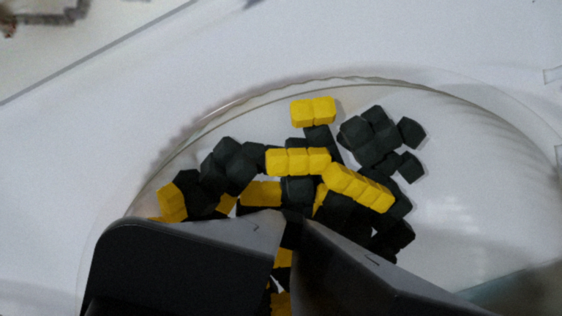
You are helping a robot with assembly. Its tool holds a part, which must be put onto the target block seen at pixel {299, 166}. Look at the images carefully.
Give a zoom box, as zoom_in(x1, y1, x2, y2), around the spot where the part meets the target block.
zoom_in(140, 70, 360, 290)
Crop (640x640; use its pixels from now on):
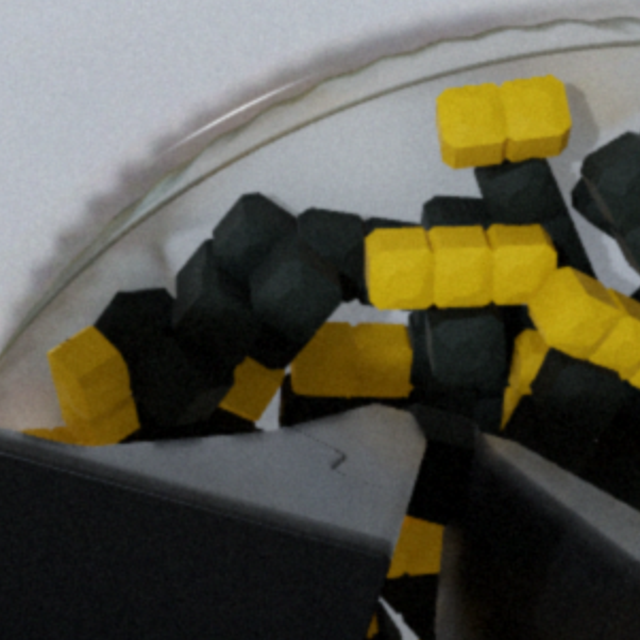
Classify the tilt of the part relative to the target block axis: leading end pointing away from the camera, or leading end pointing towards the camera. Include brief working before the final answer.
Leading end at (431, 448)
10 mm back along its center line: (430, 499)
If it were straight, that would be at (444, 507)
The difference has a component of 10.3 px towards the camera
At about 9.06 px/mm, that's 10.3 / 9.06 = 1.1 mm
Its rear end leans asin(1.1 / 10) = 6° that way, so its leading end points away from the camera
Final answer: Away
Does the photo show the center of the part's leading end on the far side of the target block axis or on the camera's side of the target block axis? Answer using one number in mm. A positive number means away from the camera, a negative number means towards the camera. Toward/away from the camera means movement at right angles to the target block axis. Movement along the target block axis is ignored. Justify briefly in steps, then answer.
Leading end at (431, 448), target block at (463, 281)
Gap along the axis ≈ 34.6 mm
Pushed straight on, it lands at (393, 282)
Its miss has a component of 16.8 px towards the camera
Scale that way ≈ 7.85 px/mm
Offset = 16.8 / 7.85 = 2.1 mm
Final answer: -2.1
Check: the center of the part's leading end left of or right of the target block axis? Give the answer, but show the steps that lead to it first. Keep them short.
Leading end at (431, 448), target block at (463, 281)
Gap along the axis ≈ 34.6 mm
Pushed straight on, it lands at (393, 282)
Its miss has a component of 68.1 px left
Scale that way ≈ 8.89 px/mm
Offset = 68.1 / 8.89 = 7.7 mm
Final answer: Left
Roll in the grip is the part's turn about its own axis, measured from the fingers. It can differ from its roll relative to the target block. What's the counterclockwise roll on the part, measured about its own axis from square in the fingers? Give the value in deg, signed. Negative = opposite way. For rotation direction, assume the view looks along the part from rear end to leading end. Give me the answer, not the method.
-1
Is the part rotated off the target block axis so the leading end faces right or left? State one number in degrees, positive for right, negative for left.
6
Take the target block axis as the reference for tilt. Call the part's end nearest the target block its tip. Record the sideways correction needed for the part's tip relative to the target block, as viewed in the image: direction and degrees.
Left, 6°
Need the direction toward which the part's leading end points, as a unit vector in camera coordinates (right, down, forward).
[0.02, -0.37, 0.93]
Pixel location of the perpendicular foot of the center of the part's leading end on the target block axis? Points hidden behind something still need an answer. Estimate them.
(512, 446)
